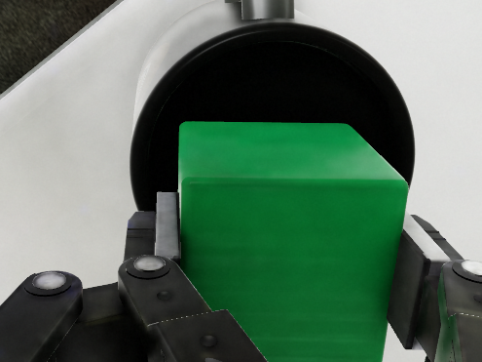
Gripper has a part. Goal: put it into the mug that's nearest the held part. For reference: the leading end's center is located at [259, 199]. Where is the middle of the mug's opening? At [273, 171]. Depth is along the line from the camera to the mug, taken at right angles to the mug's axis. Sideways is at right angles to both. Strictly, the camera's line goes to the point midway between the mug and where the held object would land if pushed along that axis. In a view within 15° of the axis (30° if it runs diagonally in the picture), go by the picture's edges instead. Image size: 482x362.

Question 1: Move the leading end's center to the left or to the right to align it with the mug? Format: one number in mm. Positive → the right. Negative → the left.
7
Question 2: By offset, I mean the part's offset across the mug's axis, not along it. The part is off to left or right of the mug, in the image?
Left
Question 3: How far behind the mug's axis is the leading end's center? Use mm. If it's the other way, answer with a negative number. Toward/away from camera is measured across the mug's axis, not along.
6
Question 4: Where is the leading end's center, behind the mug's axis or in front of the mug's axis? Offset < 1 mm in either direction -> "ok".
Behind
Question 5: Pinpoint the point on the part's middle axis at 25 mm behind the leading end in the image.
[271, 235]
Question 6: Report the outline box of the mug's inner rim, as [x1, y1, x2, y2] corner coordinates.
[144, 41, 403, 285]
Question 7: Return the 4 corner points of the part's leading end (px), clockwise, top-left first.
[179, 119], [350, 122], [333, 273], [176, 271]
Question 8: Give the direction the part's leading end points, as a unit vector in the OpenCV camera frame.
[0.01, -0.34, 0.94]
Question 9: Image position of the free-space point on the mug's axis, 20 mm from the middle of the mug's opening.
[285, 196]
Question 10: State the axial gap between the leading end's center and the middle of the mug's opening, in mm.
2
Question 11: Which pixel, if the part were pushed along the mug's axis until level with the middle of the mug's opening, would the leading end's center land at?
[258, 197]
